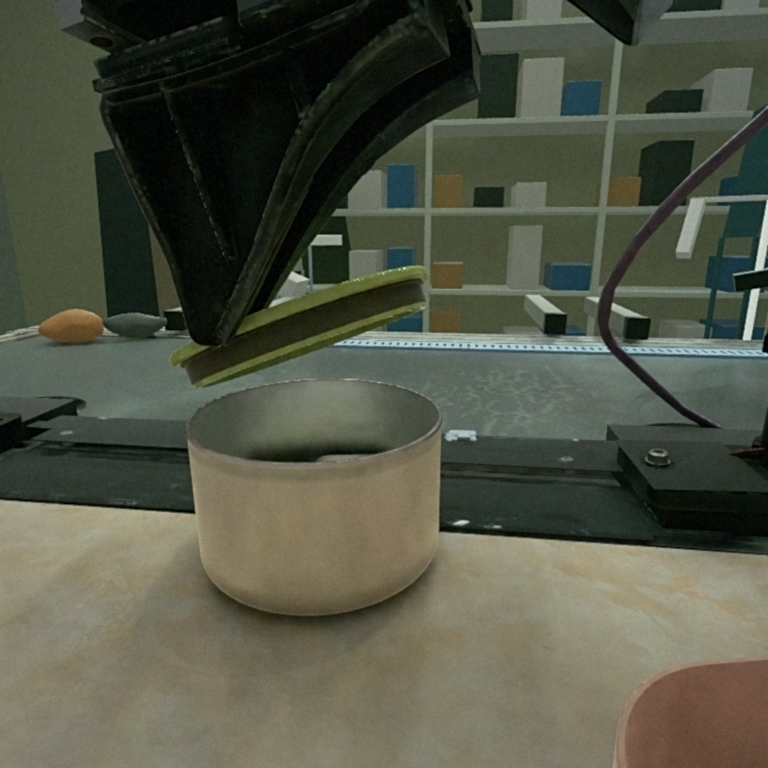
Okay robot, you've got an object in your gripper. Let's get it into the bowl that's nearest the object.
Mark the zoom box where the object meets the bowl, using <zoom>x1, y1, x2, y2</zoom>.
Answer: <zoom>160, 170, 560, 570</zoom>
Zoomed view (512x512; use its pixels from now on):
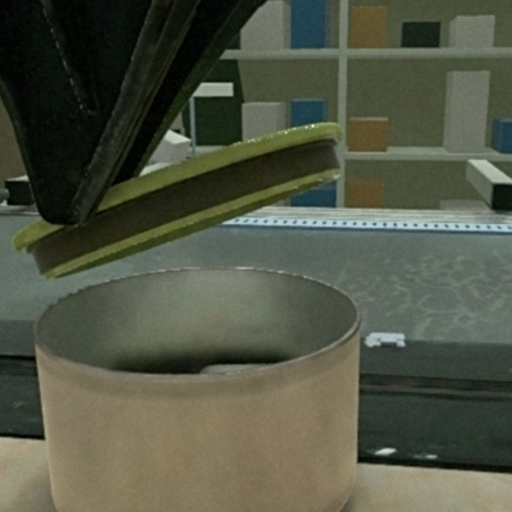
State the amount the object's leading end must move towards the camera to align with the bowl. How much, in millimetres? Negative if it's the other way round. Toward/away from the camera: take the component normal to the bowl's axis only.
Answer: 0.5
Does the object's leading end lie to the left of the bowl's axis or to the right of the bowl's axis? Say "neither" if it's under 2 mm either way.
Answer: neither
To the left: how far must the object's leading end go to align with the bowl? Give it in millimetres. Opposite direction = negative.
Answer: -0.3
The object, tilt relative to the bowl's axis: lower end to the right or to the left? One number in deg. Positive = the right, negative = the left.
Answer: 18
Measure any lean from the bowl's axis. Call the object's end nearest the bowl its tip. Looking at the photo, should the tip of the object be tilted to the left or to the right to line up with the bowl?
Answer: To the left.
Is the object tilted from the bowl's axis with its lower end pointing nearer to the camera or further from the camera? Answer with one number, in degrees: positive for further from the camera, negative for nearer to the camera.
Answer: -13
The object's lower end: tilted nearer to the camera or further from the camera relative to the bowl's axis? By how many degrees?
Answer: Nearer, 13°
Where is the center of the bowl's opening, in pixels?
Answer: (201, 312)
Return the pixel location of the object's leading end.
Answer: (197, 228)
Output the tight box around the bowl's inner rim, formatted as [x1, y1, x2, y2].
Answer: [37, 272, 353, 374]
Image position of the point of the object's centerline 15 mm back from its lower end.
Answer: (181, 187)
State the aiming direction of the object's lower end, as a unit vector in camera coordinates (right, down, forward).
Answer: [0.34, 0.94, 0.07]
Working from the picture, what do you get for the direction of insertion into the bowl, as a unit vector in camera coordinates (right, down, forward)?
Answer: [0.00, 0.97, 0.26]
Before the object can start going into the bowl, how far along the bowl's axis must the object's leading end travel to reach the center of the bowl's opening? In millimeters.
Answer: 30.8 mm
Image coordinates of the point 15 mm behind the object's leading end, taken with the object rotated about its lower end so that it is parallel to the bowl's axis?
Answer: (195, 185)
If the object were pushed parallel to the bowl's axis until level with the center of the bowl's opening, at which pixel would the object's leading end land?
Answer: (200, 312)
